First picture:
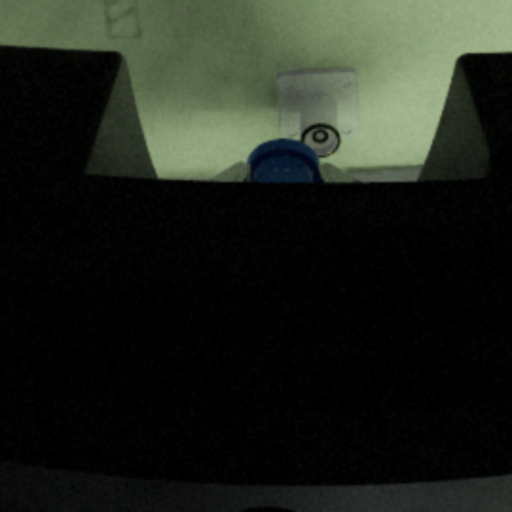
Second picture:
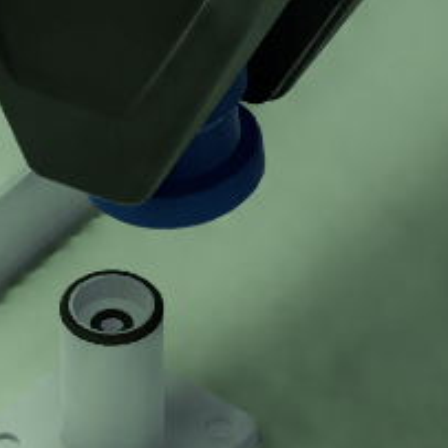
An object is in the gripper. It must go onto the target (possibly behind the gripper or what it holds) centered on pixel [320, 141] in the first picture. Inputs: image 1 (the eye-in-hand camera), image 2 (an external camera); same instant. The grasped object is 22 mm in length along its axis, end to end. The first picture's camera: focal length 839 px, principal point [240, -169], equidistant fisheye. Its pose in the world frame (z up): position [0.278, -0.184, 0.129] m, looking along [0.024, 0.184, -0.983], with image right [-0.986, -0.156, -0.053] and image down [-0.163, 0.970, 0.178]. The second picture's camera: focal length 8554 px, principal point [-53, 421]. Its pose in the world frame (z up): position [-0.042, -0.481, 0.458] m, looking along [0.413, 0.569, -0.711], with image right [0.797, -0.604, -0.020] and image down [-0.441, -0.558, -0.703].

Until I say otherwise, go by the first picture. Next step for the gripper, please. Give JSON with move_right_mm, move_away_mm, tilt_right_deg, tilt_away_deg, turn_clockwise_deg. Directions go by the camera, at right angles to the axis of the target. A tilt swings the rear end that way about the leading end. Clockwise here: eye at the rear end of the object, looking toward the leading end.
{"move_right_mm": 7.7, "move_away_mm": 0.1, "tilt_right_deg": 0, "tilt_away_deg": -7, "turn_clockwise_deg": 0}
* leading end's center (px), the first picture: [283, 165]
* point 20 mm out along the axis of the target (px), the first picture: [323, 196]
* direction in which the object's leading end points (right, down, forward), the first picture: [0.05, -0.30, 0.95]
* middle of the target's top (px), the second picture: [111, 303]
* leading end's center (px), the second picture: [174, 174]
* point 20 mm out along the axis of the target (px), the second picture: [109, 122]
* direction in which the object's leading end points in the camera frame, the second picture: [0.11, 0.76, 0.64]
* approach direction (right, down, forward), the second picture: [0.02, 0.70, 0.71]
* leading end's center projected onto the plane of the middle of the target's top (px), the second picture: [174, 253]
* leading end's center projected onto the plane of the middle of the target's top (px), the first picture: [283, 142]
